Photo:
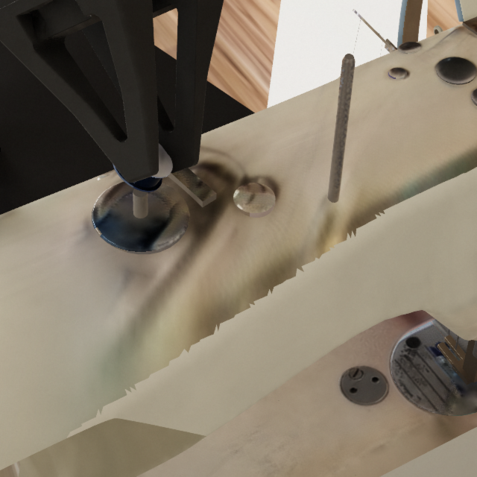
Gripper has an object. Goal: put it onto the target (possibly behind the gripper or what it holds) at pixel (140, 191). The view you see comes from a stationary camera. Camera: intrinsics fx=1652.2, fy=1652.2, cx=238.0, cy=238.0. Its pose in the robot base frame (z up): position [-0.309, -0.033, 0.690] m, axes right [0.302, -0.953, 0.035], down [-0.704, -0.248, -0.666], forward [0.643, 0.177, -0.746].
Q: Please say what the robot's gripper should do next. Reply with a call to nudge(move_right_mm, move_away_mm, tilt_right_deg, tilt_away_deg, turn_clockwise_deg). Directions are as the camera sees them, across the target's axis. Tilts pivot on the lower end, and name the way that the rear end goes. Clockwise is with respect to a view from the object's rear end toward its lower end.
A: nudge(1.1, -2.2, -30, -3, 0)
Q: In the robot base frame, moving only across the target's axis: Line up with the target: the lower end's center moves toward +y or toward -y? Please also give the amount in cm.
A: 0.18 cm -y
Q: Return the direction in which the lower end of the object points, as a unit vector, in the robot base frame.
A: [-0.22, 0.45, -0.87]
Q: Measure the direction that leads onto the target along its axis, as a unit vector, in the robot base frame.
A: [0.00, 0.00, -1.00]
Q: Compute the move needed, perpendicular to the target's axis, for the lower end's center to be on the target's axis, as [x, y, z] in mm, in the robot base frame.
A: [-1.7, -1.8, 0.0]
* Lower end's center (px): (137, 170)
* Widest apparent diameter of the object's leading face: 56 px
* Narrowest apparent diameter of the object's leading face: 33 px
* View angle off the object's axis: 54°
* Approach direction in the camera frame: [-0.03, 0.67, 0.75]
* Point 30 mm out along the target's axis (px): (139, 135)
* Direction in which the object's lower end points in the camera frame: [-0.53, 0.62, 0.59]
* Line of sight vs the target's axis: 43°
